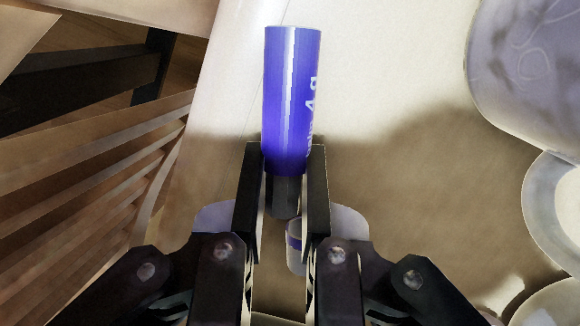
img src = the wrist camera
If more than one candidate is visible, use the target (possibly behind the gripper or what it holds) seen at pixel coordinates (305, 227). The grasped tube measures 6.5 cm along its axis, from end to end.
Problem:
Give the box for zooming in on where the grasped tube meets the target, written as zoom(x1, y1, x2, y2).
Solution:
zoom(180, 80, 410, 310)
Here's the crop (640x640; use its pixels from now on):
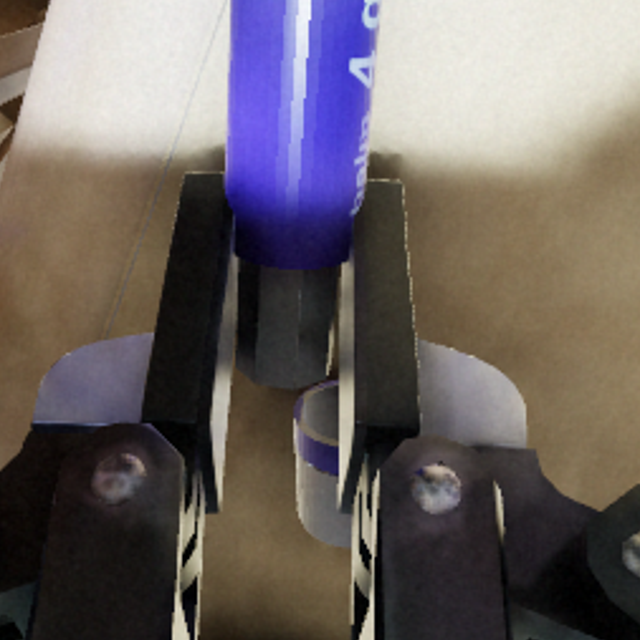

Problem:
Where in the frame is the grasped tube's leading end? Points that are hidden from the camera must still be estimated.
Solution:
[283, 364]

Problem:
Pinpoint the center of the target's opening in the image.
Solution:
[350, 411]

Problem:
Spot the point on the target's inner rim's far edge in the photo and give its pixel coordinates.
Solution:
[348, 383]

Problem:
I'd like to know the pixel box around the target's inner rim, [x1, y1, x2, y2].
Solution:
[302, 384, 398, 441]

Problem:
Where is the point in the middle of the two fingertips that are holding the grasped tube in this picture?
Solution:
[291, 226]

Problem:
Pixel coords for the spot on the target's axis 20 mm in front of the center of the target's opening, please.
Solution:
[350, 299]

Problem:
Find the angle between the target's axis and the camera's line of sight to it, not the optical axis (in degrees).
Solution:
54.0 degrees

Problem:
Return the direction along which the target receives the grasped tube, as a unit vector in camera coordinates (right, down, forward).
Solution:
[0.02, 0.91, 0.40]

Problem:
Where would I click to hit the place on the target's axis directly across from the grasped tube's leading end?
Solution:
[350, 327]

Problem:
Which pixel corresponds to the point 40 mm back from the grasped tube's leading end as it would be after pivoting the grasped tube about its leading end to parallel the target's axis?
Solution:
[272, 81]

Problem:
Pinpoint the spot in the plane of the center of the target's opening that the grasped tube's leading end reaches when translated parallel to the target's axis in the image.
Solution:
[287, 452]

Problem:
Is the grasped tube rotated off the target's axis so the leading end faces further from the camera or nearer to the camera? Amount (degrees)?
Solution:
Nearer, 3.9 degrees

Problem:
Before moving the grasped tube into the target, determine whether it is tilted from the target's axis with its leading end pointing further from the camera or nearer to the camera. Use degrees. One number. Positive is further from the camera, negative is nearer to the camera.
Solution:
-3.9

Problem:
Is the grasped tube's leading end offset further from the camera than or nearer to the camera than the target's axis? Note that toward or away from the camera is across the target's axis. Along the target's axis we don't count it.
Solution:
Nearer

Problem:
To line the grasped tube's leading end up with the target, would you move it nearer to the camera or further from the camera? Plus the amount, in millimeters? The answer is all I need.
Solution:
Further, 9.8 mm

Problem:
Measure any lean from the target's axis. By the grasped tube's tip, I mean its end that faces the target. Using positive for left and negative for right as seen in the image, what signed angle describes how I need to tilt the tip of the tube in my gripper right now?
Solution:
-5.2°

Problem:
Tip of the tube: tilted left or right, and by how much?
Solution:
Left by 5.2°
